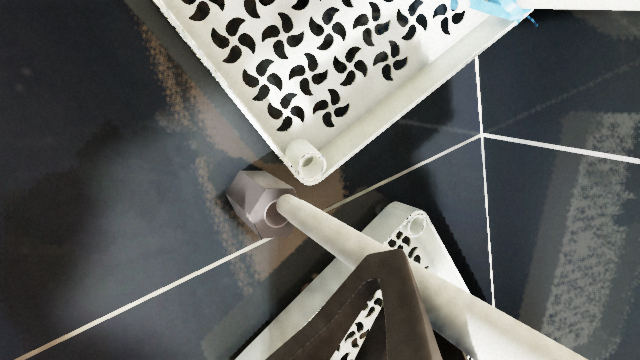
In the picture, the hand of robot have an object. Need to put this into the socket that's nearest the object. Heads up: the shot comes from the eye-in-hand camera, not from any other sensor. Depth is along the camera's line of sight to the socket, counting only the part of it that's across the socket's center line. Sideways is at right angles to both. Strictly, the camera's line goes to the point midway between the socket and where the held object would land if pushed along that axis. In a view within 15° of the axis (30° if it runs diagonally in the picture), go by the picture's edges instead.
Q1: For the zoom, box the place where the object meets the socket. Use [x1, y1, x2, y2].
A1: [250, 160, 350, 260]
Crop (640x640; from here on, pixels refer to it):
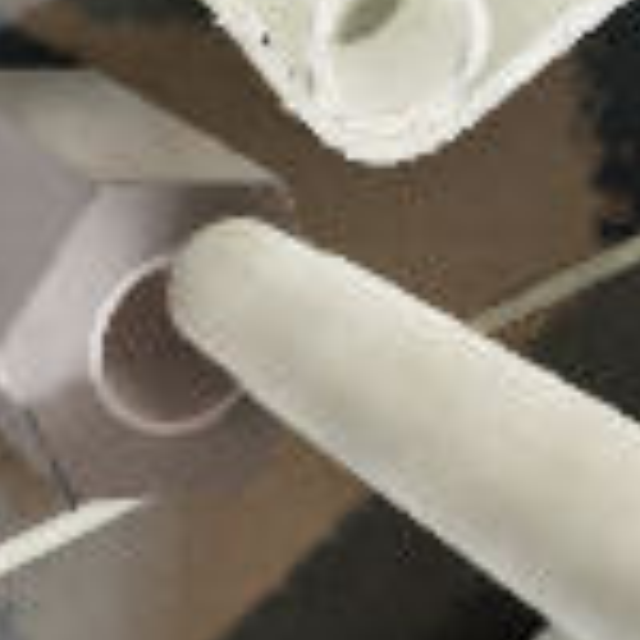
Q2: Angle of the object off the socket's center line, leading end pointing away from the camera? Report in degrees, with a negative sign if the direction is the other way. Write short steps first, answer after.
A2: If it were straight, the object would be seen about 31° from end-on
It's seen about 27° from end-on
Its tail end leans 31 - 27 = 4° towards the camera, so its leading end points away from the camera
Answer: 4
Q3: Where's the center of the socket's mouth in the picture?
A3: (179, 342)
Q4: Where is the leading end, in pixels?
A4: (229, 283)
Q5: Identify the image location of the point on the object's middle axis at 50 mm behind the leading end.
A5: (482, 447)
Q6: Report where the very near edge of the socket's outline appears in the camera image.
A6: (118, 299)
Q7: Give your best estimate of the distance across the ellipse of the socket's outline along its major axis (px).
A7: 171 px
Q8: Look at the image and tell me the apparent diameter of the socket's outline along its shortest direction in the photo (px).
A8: 145 px
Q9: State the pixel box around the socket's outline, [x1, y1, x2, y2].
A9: [99, 261, 256, 423]
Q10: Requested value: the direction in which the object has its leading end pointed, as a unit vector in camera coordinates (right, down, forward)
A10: [-0.45, -0.19, 0.87]
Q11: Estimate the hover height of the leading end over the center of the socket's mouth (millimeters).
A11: 0.8 mm
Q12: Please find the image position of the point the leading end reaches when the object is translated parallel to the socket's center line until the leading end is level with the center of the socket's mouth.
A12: (226, 280)
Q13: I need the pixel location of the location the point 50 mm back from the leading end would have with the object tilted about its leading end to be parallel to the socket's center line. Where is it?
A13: (508, 475)
